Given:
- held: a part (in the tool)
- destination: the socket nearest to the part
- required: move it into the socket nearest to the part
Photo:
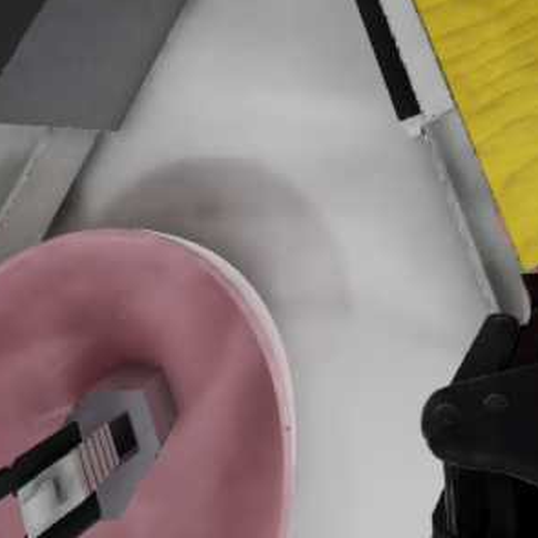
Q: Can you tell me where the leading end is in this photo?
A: (80, 466)

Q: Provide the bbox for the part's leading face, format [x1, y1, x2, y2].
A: [40, 422, 119, 514]

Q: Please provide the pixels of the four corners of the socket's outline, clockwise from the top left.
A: (61, 455), (127, 409), (139, 451), (72, 500)

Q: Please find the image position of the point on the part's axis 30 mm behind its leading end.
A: (48, 497)

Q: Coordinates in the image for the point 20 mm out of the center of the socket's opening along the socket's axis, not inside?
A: (89, 467)

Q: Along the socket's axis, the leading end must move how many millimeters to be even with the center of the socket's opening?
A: Can't tell exactly when looking along the axis: roughly 0 to 28 mm. A side view would settle it.

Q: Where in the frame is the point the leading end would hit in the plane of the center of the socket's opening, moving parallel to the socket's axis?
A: (92, 452)

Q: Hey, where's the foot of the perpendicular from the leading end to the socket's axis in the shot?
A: (90, 466)

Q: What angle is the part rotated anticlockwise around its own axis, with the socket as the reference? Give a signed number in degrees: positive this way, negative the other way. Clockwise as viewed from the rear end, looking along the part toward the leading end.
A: 1

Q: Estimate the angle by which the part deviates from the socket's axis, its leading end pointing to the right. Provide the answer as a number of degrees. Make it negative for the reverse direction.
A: 4

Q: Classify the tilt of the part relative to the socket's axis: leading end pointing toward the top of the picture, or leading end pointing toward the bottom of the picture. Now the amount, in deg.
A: up, 1°
